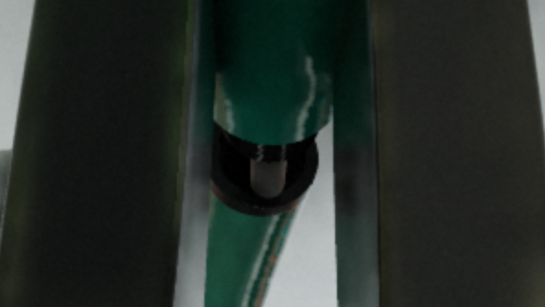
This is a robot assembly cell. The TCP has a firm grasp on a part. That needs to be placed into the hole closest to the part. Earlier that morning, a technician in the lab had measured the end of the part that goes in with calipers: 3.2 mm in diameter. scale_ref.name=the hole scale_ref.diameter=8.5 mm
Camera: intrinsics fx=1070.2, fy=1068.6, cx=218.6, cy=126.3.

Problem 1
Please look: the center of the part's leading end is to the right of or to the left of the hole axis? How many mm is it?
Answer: right, 1.4 mm

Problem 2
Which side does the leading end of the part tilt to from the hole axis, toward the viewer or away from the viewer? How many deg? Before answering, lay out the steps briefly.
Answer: If it were straight, the part would be seen about 26° from end-on
It's seen about 20° from end-on
Its tail end leans 26 - 20 = 6° toward the viewer, so its leading end points away from the viewer
So: away, 6 degrees

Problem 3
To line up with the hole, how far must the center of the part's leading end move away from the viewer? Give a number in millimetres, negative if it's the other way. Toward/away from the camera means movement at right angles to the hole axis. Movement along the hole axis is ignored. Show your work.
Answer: Leading end at [267, 182], hole at [261, 154]
Gap along the axis ≈ 0.8 mm
Pushed straight in, it lands at [266, 185]
Its miss has a component of 28.6 px toward the viewer
Scale that way ≈ 9.3 px/mm
Offset = 28.6 / 9.3 = 3.1 mm
So: 3.1

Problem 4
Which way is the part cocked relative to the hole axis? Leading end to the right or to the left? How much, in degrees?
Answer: right, 5 degrees
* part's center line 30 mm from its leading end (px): [274, 31]
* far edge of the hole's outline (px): [272, 116]
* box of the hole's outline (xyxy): [217, 114, 305, 193]
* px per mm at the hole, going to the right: 10.4
